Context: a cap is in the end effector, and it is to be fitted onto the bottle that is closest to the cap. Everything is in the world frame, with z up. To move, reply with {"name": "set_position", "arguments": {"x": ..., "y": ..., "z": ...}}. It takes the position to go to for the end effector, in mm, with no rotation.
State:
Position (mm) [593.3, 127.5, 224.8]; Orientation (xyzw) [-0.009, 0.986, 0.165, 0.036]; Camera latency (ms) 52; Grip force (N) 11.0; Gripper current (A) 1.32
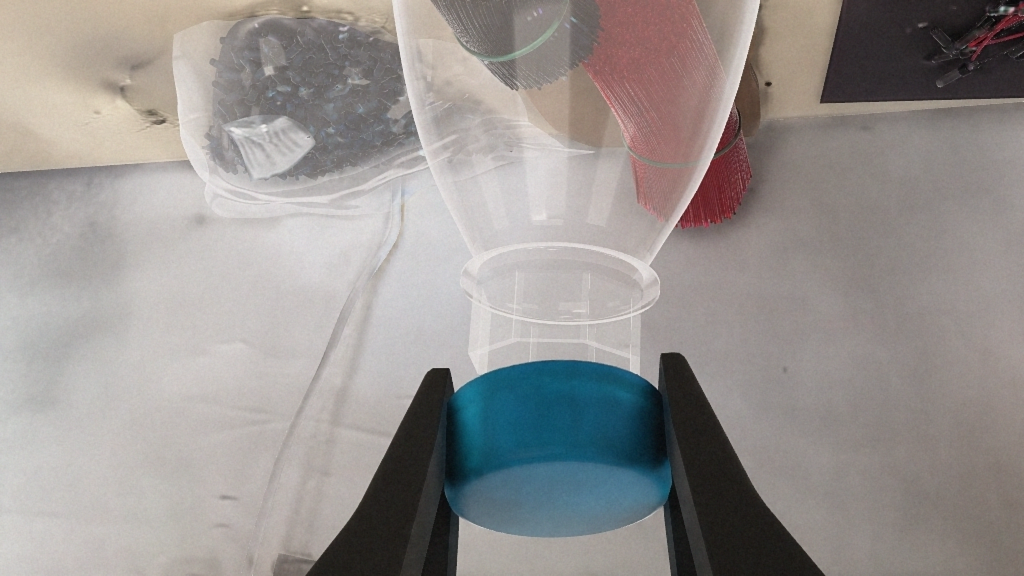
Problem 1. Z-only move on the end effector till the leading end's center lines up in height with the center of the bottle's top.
{"name": "set_position", "arguments": {"x": 593.3, "y": 127.5, "z": 217.8}}

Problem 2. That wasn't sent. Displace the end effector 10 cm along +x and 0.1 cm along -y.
{"name": "set_position", "arguments": {"x": 693.3, "y": 126.5, "z": 224.8}}
